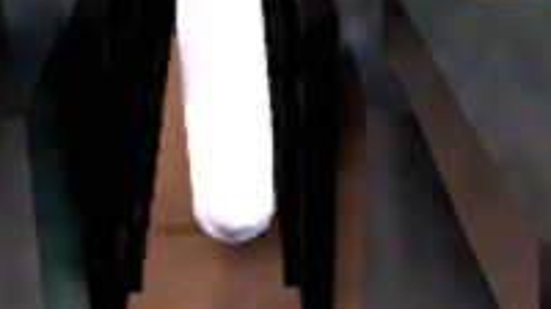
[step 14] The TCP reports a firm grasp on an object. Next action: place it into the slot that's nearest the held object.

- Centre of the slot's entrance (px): (196, 229)
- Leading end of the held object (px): (235, 235)
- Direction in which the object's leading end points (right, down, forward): [0.04, 0.84, 0.54]
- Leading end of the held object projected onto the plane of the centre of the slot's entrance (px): (236, 246)
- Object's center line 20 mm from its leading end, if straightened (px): (227, 95)
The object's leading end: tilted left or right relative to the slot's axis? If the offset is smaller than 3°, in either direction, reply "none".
none
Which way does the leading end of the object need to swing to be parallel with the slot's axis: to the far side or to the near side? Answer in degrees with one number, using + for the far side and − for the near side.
-11
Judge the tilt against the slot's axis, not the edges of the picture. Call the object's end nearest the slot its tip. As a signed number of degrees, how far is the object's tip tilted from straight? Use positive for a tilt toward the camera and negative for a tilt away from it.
-11°
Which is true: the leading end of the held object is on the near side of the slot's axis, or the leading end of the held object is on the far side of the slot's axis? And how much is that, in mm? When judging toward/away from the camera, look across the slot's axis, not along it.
6 mm to the near side
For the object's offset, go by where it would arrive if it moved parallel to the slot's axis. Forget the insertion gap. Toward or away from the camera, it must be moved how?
Away from the camera
